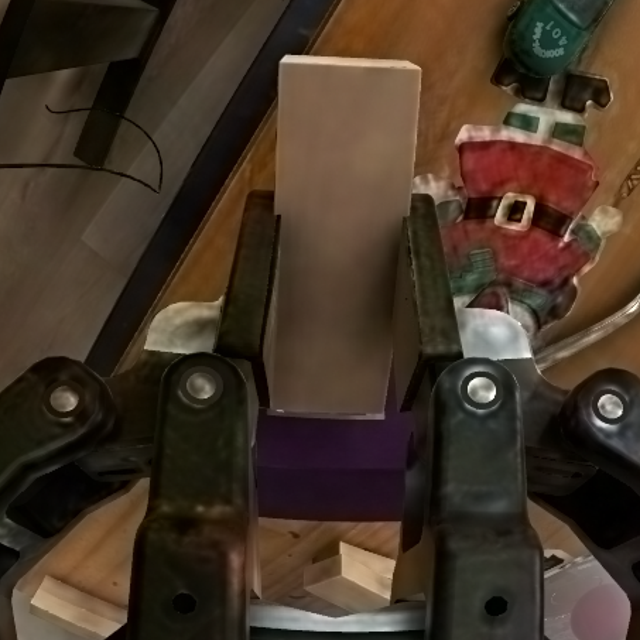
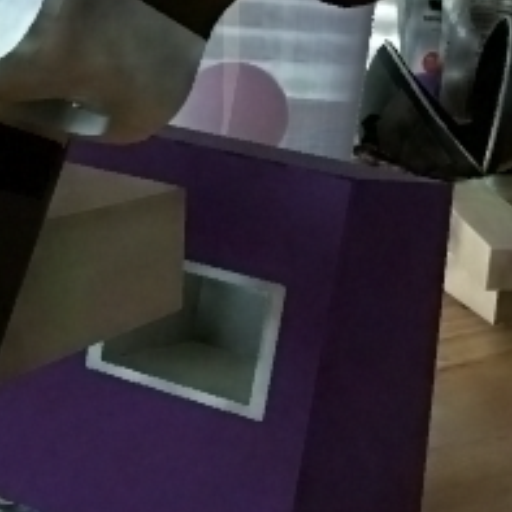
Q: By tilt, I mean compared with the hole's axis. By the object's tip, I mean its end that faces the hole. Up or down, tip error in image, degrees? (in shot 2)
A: Up 10°

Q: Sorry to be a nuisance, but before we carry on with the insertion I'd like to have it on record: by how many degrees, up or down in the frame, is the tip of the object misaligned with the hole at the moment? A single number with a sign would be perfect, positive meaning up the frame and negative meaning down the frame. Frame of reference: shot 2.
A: +10°

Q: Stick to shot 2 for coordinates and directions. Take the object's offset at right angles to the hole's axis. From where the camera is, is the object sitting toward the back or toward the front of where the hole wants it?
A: front

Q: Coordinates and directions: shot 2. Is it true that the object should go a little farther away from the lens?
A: Yes

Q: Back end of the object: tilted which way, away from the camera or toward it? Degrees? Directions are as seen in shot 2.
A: Away from the camera, 4°

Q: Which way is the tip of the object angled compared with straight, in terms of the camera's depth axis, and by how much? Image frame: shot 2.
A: Toward the camera, 4°

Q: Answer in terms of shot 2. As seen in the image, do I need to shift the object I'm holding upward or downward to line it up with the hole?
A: downward

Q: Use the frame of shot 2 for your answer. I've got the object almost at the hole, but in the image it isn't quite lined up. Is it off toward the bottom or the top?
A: top
